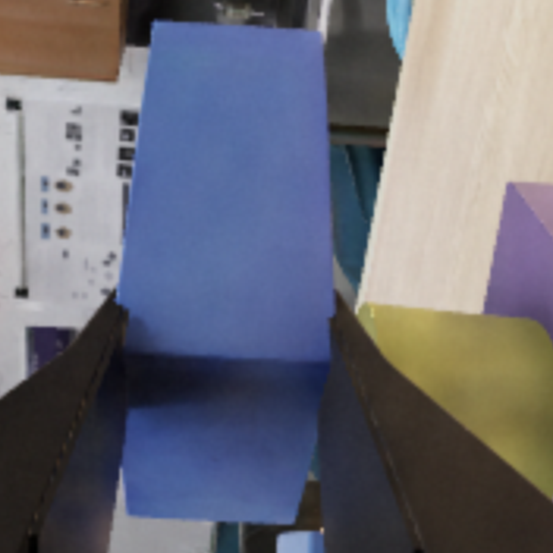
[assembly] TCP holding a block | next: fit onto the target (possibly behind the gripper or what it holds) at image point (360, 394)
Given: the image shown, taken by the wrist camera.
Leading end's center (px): [309, 278]
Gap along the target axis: 12.5 mm
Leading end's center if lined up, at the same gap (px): [302, 391]
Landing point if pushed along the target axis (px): [366, 281]
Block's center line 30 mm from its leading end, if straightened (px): [169, 269]

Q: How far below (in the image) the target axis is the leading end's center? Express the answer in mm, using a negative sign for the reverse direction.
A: -23.3

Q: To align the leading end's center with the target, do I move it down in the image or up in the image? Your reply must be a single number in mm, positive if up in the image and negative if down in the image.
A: -23.3

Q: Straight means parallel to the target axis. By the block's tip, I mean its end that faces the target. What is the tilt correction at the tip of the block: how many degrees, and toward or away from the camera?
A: 2° away from the camera

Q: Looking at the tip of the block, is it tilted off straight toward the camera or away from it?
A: Toward

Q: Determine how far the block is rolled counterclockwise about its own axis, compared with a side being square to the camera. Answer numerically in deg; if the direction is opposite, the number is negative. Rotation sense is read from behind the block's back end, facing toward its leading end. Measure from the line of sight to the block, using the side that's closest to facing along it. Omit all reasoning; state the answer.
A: 32
